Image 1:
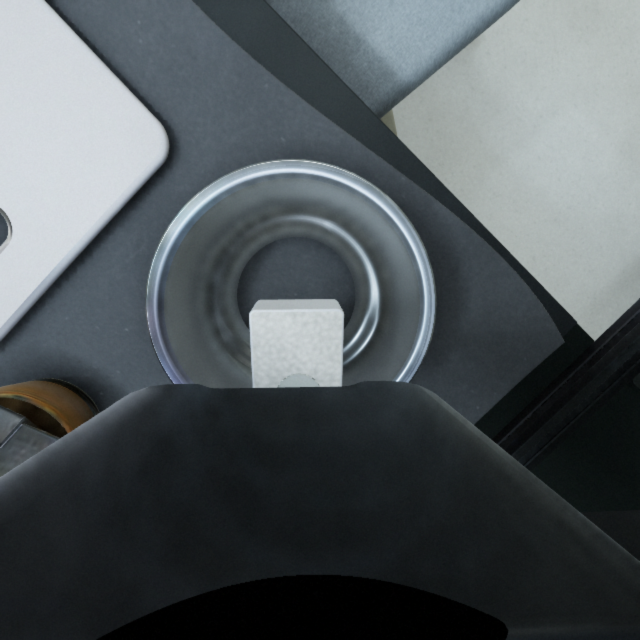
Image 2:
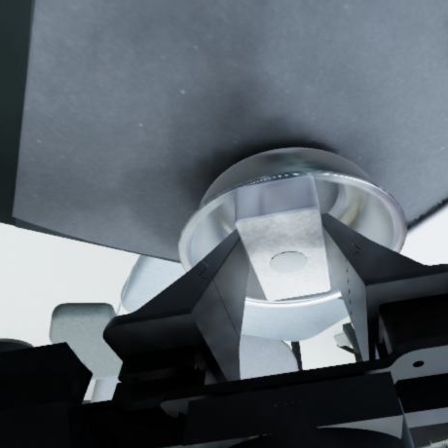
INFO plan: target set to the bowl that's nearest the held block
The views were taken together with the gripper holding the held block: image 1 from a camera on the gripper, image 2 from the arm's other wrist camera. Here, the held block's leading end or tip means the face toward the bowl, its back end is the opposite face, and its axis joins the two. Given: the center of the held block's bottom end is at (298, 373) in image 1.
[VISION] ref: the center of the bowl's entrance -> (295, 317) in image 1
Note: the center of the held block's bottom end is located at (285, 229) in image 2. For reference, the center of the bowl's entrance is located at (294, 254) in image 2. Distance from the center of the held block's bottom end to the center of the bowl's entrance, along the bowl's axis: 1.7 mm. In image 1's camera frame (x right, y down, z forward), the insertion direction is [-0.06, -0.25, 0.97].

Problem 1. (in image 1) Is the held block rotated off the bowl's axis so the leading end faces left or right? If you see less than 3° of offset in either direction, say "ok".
ok

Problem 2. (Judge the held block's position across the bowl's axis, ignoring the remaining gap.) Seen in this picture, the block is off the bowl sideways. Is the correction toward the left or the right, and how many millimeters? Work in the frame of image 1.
Toward the left, 2 mm

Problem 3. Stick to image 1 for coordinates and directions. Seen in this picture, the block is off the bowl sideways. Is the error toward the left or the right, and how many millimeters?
Toward the right, 2 mm

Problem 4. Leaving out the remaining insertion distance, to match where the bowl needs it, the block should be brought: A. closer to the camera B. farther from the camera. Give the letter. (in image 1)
A

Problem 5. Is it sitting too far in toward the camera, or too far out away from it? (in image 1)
Too far out away from it
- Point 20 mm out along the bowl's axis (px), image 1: (295, 329)
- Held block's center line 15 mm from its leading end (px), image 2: (288, 252)
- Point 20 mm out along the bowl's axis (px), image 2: (298, 284)
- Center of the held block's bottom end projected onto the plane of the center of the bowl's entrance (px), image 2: (285, 226)
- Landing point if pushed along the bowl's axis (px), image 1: (298, 372)
